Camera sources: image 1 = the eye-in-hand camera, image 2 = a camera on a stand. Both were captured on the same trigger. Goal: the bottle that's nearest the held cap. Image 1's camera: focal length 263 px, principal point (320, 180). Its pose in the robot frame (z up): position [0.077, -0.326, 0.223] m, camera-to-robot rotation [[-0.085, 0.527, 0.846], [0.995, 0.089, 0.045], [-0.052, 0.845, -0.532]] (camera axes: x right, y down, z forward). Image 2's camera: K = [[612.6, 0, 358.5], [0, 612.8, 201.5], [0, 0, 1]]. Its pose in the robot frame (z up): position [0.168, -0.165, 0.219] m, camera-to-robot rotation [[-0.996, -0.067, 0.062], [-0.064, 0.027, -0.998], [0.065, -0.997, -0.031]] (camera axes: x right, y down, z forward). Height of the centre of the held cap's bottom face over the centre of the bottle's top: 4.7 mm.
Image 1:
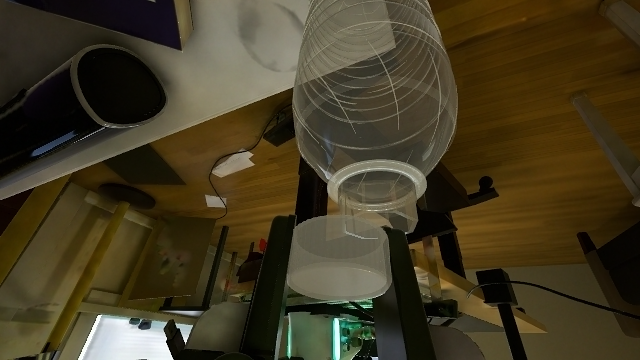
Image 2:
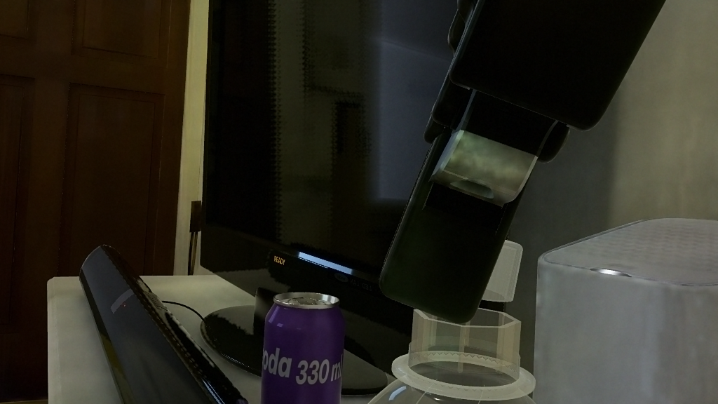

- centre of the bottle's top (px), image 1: (377, 226)
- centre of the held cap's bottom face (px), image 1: (338, 240)
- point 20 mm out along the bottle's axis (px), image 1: (382, 297)
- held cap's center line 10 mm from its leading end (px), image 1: (338, 273)
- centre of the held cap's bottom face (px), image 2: (452, 285)
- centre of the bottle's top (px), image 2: (466, 315)
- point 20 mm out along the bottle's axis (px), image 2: (472, 227)
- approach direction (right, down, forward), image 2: [-0.07, 1.00, 0.03]
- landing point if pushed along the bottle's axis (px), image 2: (451, 304)
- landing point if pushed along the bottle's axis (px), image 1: (338, 226)

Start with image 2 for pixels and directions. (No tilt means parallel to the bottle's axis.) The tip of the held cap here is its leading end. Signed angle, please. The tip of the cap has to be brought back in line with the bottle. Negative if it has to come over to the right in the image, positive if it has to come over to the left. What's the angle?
-8°

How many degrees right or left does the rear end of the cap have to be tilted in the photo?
8° left.

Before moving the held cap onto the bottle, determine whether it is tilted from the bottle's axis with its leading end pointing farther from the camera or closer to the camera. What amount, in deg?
closer, 2°

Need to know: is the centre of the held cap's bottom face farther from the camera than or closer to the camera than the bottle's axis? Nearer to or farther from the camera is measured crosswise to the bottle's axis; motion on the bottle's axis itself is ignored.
farther

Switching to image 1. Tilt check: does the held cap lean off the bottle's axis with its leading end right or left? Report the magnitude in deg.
left, 1°
